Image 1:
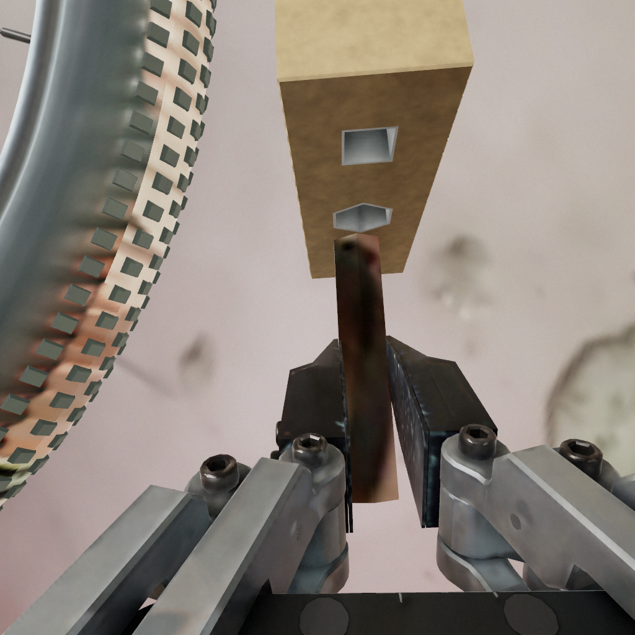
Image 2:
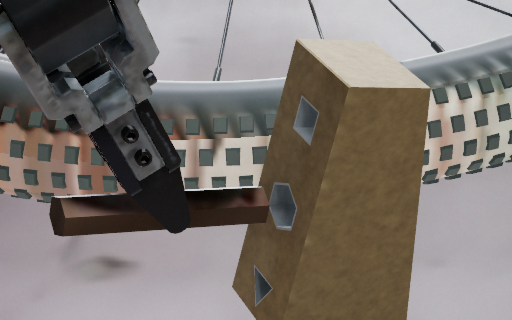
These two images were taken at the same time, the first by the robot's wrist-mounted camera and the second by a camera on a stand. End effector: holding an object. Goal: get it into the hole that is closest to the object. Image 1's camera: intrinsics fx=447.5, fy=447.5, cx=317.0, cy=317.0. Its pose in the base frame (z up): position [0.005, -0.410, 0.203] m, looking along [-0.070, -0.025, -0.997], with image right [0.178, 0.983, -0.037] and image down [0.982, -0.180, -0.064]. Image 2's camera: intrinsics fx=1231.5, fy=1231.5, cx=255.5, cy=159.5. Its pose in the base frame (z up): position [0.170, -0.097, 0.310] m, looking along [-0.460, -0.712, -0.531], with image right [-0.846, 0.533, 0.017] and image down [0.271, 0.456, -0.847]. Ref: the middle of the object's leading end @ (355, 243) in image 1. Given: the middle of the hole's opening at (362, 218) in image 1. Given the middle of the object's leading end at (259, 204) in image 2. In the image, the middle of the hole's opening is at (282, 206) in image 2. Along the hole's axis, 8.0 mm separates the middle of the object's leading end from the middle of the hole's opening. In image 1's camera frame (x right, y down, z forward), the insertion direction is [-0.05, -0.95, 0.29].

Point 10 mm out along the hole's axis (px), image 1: (364, 247)
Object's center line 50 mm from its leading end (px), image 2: (127, 214)
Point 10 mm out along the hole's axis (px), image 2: (257, 207)
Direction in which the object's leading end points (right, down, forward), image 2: [0.87, -0.05, 0.48]
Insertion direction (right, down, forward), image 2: [0.87, -0.02, 0.49]
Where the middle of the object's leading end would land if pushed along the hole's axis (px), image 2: (278, 203)
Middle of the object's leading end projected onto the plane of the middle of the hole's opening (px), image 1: (353, 220)
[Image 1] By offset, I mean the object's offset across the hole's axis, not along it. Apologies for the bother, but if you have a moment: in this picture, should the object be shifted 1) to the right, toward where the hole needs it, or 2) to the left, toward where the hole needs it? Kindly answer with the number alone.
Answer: 1
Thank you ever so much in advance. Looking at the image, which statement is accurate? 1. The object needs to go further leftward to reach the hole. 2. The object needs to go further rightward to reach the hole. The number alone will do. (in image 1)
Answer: 2
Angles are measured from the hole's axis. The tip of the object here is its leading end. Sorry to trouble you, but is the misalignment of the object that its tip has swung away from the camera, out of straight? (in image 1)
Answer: No
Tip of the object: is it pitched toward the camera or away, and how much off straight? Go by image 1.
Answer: Toward, 2°
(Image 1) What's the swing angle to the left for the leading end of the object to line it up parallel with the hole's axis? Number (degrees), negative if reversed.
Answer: -1
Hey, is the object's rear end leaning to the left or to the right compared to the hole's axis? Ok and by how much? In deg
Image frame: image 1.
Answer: Right, 1°
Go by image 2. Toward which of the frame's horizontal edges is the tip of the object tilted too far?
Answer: Toward the top edge
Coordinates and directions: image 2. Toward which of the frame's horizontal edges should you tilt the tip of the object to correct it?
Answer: Toward the bottom edge
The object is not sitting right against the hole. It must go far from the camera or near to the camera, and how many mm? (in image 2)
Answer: Near to the camera, by 2.5 mm.
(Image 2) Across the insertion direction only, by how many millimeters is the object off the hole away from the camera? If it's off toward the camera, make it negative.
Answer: +2.5 mm
